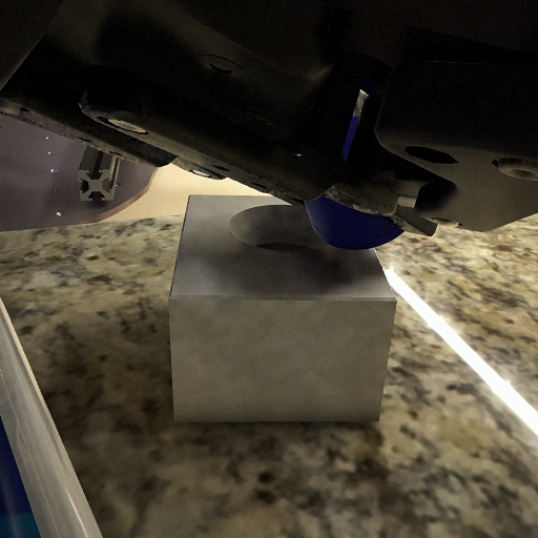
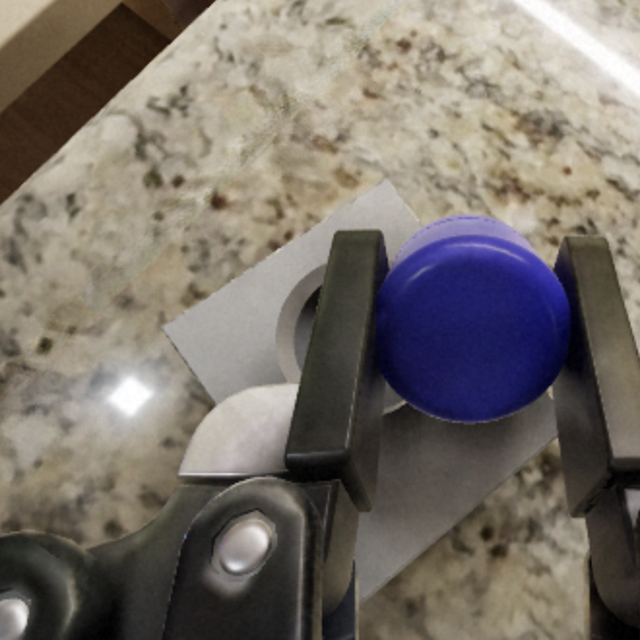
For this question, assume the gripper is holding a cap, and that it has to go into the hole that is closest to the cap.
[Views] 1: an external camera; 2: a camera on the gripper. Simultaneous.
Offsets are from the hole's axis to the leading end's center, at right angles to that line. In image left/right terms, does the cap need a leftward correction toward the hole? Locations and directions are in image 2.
Yes
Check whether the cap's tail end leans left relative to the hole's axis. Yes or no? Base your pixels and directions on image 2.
Yes
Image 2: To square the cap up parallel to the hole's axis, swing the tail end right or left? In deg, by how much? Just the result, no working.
Right, 3°
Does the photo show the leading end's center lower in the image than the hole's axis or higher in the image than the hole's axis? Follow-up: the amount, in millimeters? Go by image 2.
Higher, 7.6 mm
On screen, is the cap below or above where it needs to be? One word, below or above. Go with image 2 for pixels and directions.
above
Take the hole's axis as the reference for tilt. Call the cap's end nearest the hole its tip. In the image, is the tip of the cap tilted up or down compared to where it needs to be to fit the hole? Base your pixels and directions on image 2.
up
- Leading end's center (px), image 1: (363, 209)
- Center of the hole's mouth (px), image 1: (285, 226)
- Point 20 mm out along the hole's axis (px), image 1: (288, 159)
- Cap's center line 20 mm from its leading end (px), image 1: (350, 154)
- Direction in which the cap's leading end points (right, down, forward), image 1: [0.28, 0.62, 0.73]
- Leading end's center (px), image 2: (466, 293)
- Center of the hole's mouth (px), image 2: (360, 334)
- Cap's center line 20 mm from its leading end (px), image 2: (472, 337)
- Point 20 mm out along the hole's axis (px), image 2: (344, 327)
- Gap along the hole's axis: 8.3 mm
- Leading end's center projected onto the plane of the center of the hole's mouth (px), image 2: (462, 298)
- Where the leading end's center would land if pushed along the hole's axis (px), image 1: (360, 236)
